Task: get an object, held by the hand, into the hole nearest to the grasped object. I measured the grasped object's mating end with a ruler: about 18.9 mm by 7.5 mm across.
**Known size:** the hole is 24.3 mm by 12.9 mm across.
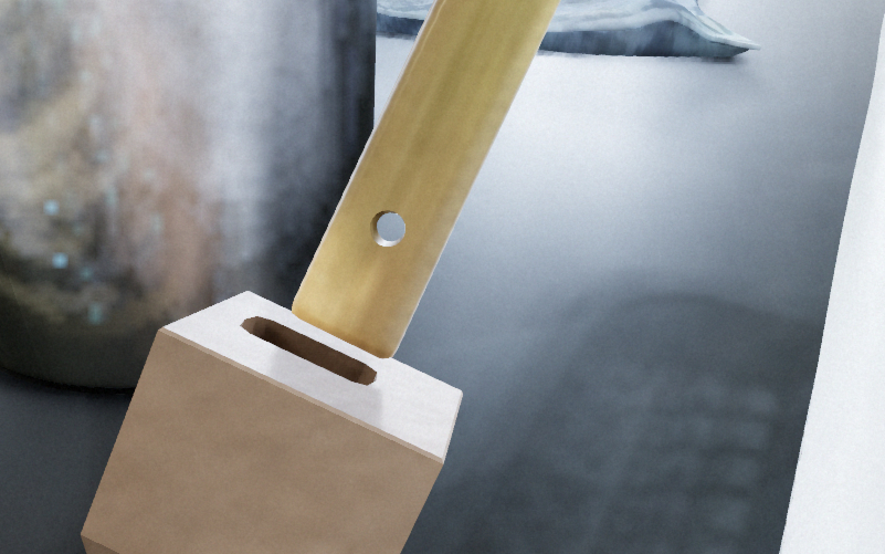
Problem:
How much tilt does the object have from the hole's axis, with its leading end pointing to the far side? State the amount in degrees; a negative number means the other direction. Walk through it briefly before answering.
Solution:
Leading end at [339, 337]
50 mm back along its center line: [473, 49]
If it were straight, that would be at [466, 46]
The difference has a component of 0.1 px to the far side
At about 0.67 px/mm, that's 0.1 / 0.67 = 0.1 mm
Its back end leans asin(0.1 / 50) = 0° that way
Answer: 0

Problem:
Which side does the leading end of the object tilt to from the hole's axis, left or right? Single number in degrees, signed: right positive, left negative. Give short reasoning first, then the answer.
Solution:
Leading end at [339, 337]
50 mm back along its center line: [473, 49]
If it were straight, that would be at [466, 46]
The difference has a component of 7.6 px right
At about 6.6 px/mm, that's 7.6 / 6.6 = 1.2 mm
Its back end leans asin(1.2 / 50) = 1° that way, so its leading end points left
Answer: -1

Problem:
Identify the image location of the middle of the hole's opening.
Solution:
[310, 349]

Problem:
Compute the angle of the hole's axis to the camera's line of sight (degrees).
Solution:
74 deg

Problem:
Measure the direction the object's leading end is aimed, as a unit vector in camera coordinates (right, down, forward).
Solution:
[-0.43, 0.88, 0.22]

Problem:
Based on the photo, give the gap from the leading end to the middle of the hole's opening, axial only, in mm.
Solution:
4.2 mm

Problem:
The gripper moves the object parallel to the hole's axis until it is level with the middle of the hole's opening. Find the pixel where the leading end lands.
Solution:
[330, 360]
